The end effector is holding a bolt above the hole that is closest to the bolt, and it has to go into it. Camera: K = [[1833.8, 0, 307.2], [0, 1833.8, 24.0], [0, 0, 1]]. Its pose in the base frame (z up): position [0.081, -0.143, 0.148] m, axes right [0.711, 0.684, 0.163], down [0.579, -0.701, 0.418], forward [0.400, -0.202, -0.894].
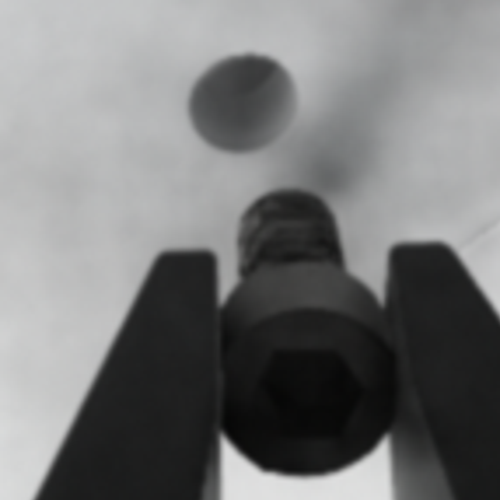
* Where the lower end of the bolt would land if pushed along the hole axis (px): (276, 198)
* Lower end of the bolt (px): (287, 233)

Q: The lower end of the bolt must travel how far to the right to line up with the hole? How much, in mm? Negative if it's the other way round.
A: -0.3
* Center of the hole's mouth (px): (245, 104)

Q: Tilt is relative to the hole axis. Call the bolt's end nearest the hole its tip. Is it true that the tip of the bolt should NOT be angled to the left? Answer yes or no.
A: no

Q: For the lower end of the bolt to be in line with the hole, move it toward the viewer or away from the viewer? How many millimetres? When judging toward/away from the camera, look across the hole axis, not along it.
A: Toward, 9.5 mm

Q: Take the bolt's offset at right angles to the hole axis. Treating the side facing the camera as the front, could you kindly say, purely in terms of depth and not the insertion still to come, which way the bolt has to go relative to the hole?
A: Toward the front

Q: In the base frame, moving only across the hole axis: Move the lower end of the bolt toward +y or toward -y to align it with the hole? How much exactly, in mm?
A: +y, 4.8 mm

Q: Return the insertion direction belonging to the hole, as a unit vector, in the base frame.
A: [0.00, 0.00, -1.00]
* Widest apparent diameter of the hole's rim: 108 px
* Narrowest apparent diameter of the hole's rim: 95 px

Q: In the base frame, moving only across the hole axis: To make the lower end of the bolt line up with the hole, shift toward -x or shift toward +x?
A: -x

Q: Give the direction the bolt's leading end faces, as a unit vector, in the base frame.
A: [0.18, -0.04, -0.98]

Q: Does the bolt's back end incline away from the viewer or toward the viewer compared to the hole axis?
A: Toward

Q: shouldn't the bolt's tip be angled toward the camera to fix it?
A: yes
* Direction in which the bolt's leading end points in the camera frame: [-0.06, -0.27, 0.96]
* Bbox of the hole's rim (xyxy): [191, 55, 298, 152]
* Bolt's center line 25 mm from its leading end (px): (304, 372)
